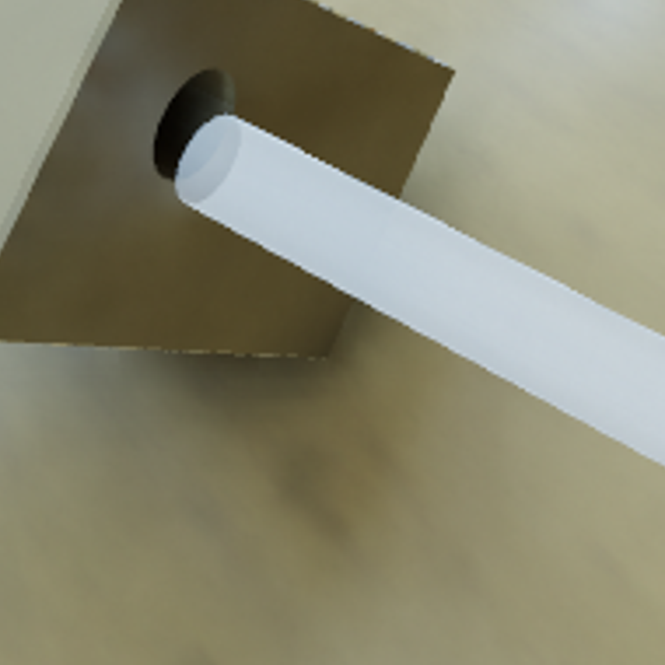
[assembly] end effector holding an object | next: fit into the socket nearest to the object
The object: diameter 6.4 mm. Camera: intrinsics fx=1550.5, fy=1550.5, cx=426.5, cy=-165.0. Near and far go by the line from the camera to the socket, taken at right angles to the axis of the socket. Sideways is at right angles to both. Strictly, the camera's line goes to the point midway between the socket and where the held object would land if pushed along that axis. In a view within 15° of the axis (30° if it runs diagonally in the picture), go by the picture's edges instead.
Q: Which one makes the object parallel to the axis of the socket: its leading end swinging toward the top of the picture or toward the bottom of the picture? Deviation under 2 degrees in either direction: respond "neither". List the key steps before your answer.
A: Leading end at [209, 159]
30 mm back along its center line: [595, 364]
If it were straight, that would be at [594, 366]
The difference has a component of 2.1 px toward the top of the picture
At about 17.66 px/mm, that's 2.1 / 17.66 = 0.1 mm
Its rear end leans asin(0.1 / 30) = 0° that way
Answer: neither
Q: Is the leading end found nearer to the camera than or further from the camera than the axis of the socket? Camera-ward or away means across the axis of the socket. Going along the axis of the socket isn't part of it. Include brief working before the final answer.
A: Leading end at [209, 159], socket at [195, 124]
Gap along the axis ≈ 0.5 mm
Pushed straight in, it lands at [203, 156]
Its miss has a component of 22.0 px further from the camera
Scale that way ≈ 7.9 px/mm
Offset = 22.0 / 7.9 = 2.8 mm
Answer: Further
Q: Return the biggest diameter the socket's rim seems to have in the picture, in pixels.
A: 124 px
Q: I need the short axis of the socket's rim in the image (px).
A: 65 px
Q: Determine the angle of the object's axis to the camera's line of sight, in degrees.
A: 59 degrees
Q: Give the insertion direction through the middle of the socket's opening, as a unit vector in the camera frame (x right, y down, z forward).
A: [-0.82, -0.30, 0.49]
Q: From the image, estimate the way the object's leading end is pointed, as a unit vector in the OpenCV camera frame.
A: [-0.82, -0.30, 0.49]
